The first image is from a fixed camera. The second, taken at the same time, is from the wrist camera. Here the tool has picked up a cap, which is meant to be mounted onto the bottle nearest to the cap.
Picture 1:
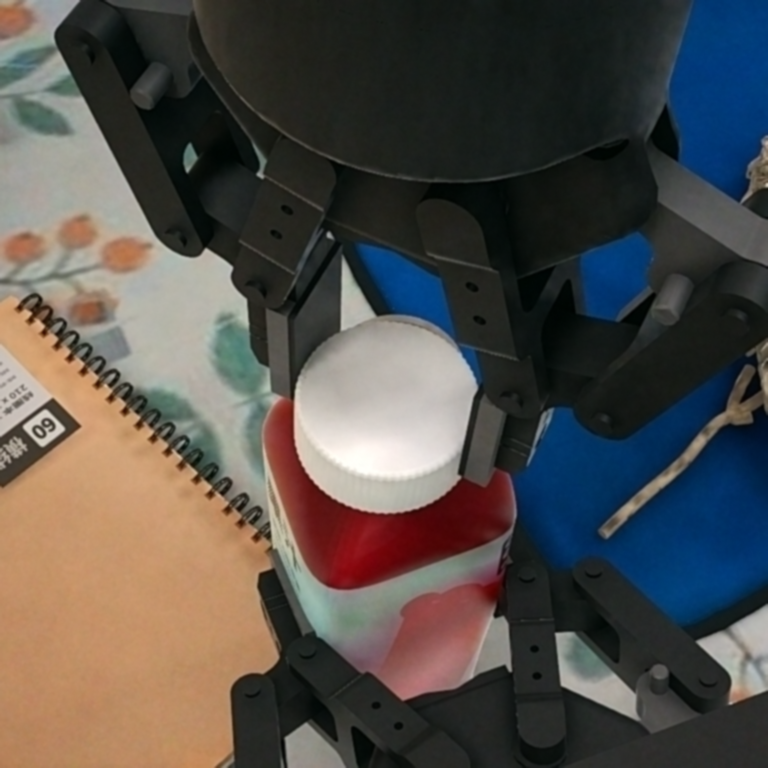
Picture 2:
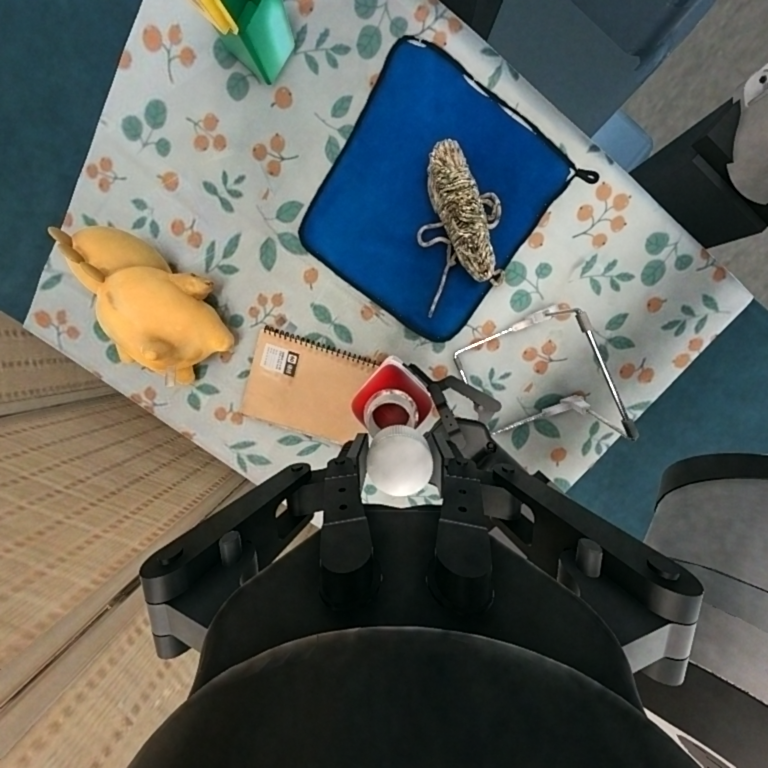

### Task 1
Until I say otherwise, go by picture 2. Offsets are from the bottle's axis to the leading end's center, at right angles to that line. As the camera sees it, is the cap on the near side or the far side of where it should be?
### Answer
the far side
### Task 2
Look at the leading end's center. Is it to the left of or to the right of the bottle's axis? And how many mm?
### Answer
6.2 mm right
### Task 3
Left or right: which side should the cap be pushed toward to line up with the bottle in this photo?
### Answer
left
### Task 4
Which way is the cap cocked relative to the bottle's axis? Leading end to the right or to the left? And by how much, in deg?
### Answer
0 degrees
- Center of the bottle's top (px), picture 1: (397, 372)
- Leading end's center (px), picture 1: (384, 433)
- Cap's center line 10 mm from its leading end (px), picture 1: (386, 411)
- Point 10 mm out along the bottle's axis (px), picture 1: (399, 350)
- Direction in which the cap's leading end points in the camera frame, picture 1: [-0.04, 0.52, 0.85]
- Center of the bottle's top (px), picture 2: (390, 423)
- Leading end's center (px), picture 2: (399, 454)
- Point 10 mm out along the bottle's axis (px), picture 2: (389, 428)
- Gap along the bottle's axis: 6.3 mm
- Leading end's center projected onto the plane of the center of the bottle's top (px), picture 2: (398, 450)
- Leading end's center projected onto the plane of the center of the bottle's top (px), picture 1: (383, 446)
